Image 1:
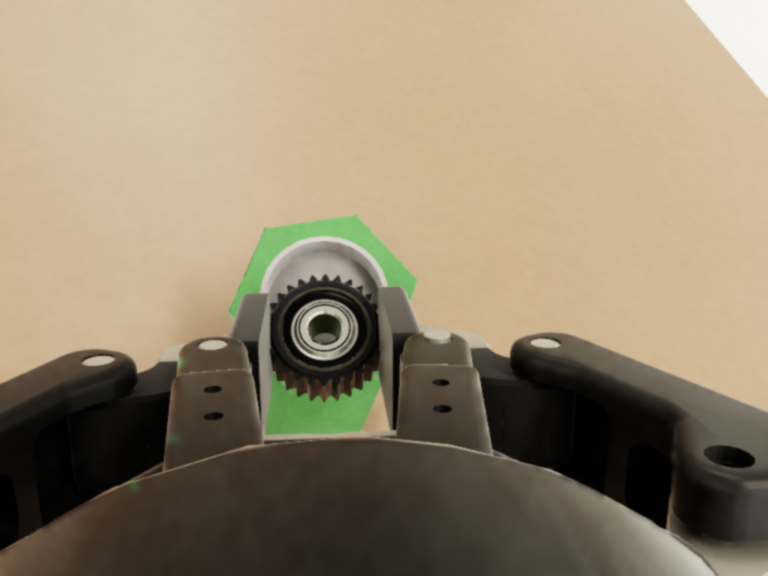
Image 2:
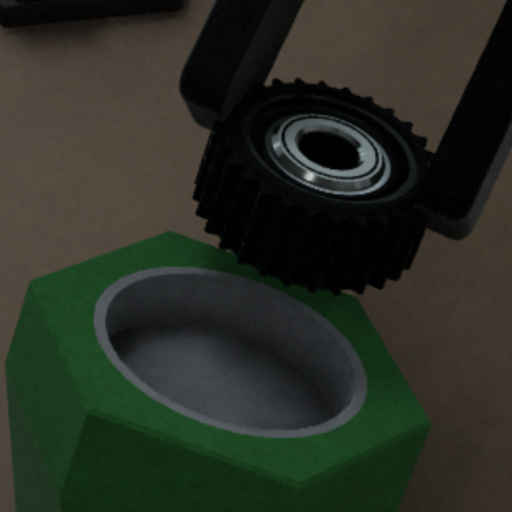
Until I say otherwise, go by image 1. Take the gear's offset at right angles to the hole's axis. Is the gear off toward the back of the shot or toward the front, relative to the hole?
Toward the front

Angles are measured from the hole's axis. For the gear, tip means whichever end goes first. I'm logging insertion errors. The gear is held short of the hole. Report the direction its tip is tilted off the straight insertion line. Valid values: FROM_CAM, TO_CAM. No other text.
TO_CAM

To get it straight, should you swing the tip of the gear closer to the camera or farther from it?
farther
